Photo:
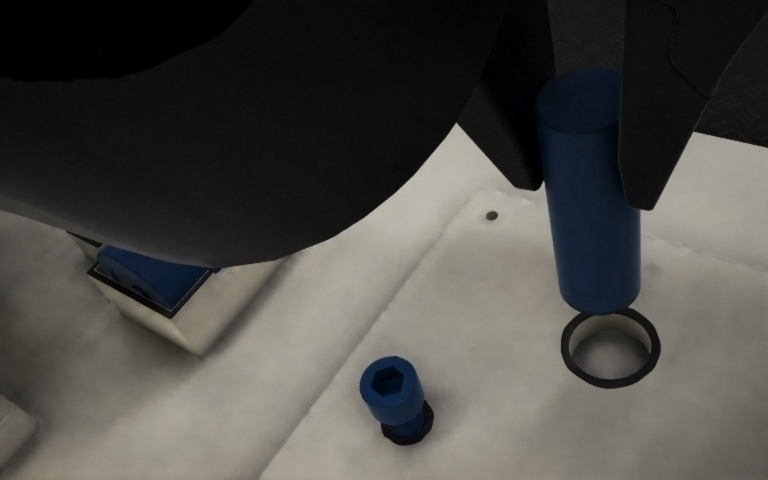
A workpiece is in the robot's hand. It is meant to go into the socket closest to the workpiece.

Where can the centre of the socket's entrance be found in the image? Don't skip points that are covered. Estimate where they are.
(609, 344)

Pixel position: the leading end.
(599, 284)

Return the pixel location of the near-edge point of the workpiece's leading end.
(602, 317)

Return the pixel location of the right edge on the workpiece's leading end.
(640, 281)

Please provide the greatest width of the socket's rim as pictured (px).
83 px

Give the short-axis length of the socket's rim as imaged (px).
68 px

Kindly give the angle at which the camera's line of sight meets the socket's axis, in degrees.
33 deg

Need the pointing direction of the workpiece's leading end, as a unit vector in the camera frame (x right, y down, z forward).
[0.25, 0.64, 0.73]

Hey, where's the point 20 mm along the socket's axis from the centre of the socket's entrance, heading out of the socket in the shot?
(604, 292)

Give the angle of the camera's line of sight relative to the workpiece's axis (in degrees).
37 deg

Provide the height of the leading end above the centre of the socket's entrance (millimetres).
26.2 mm

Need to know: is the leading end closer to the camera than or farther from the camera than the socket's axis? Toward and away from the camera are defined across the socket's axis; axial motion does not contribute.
closer

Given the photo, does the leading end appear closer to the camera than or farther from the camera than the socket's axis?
closer

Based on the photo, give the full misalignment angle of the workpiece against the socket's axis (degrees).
1 deg
